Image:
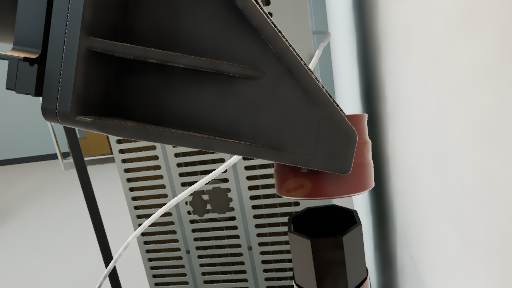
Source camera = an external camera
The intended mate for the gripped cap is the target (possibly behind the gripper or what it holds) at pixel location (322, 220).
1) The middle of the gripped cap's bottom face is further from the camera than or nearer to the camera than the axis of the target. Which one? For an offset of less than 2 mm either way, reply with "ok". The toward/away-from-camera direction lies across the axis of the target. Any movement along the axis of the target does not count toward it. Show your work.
Bottom at (324, 193), target at (322, 220)
Gap along the axis ≈ 13.0 mm
Pushed straight on, it lands at (328, 228)
Its miss has a component of 8.1 px nearer to the camera
Scale that way ≈ 1.39 px/mm
Offset = 8.1 / 1.39 = 5.8 mm
=> Nearer
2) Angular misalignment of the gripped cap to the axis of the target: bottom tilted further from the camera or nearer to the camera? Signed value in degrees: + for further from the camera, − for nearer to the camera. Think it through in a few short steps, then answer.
If it were straight, the gripped cap would be seen about 66° from end-on
It's seen about 82° from end-on
Its tail end leans 82 - 66 = 16° further from the camera, so its bottom points nearer to the camera
=> -16
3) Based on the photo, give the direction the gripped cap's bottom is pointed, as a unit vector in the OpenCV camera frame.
[0.09, 1.00, 0.00]
